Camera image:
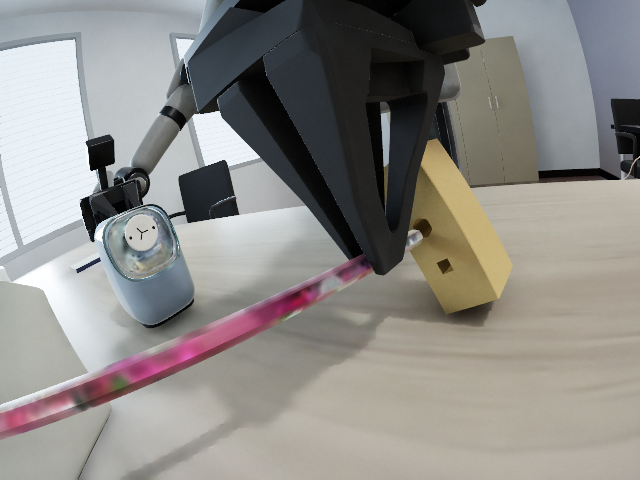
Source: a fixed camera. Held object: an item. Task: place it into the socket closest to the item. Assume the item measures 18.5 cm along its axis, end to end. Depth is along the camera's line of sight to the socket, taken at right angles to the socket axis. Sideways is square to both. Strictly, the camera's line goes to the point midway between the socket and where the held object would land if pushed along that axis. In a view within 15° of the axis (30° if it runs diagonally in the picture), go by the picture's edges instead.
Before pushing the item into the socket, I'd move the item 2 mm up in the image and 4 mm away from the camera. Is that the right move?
Not yet. That move goes the wrong way. Swing the item's rear end 5.7° down in the image and 3.8° away from the camera, pivoting on its leading end. Shift the item 2 mm up in the image and 4 mm toward the camera. Then push it straight in.

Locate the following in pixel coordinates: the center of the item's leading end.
(416, 236)

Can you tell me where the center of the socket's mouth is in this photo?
(422, 227)

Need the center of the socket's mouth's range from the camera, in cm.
13.4 cm

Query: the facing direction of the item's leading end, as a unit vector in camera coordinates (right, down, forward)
[0.73, -0.27, 0.63]

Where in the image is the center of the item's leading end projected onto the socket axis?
(419, 230)

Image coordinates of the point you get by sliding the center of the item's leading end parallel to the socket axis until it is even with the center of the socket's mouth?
(419, 234)

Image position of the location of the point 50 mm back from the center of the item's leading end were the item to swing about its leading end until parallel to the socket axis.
(346, 292)

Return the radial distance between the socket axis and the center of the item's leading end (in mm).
4 mm

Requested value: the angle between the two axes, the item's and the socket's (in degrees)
6.9°
